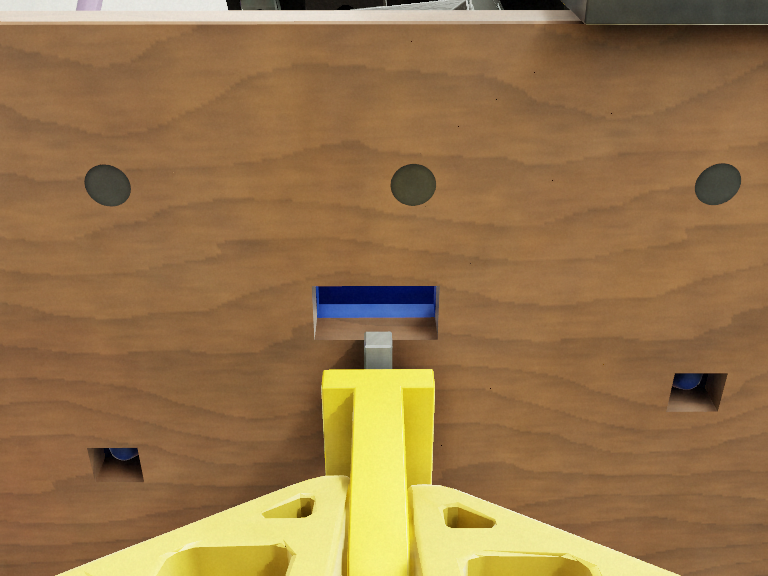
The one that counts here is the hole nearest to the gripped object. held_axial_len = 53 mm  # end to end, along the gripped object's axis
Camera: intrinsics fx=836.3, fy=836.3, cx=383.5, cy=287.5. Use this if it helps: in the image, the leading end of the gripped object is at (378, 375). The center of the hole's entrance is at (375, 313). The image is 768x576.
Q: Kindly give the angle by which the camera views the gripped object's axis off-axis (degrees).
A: 36.3°
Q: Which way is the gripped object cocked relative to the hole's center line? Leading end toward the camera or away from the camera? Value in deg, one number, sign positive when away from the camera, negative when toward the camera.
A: +0.8
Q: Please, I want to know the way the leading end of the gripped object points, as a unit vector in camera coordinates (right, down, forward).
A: [-0.01, -0.50, 0.86]
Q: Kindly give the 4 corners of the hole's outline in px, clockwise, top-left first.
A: (312, 286), (439, 286), (437, 338), (315, 338)
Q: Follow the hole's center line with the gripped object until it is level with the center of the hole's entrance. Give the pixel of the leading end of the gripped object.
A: (378, 372)
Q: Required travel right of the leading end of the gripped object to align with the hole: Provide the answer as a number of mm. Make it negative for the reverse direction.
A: -0.4
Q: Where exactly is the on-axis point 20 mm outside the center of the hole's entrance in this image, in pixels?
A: (375, 401)
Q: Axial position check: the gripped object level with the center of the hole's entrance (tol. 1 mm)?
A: yes
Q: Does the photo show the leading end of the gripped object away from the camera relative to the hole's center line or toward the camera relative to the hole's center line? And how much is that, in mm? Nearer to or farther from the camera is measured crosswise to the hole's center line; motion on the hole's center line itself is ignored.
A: away, 10.6 mm
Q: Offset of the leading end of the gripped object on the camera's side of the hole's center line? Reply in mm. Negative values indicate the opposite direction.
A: -10.6
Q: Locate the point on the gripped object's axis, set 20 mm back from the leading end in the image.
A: (378, 467)
